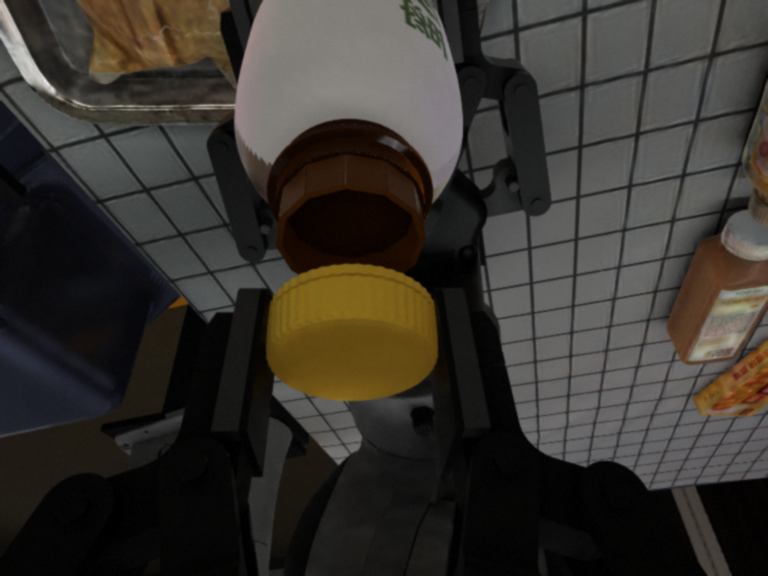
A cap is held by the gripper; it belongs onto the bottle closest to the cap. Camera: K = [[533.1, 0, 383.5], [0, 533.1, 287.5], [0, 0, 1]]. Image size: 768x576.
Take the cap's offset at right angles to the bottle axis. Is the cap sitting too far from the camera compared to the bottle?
Yes

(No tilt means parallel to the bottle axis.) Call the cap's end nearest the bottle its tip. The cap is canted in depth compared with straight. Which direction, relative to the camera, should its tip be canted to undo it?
Away from the camera
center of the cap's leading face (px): (352, 315)
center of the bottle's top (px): (350, 243)
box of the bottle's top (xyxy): [276, 184, 425, 289]
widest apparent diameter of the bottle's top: 149 px
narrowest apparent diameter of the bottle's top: 104 px
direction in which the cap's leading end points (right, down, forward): [-0.03, -0.80, 0.61]
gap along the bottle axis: 9 mm
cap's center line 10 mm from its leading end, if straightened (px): (353, 350)
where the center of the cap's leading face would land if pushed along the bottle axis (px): (352, 287)
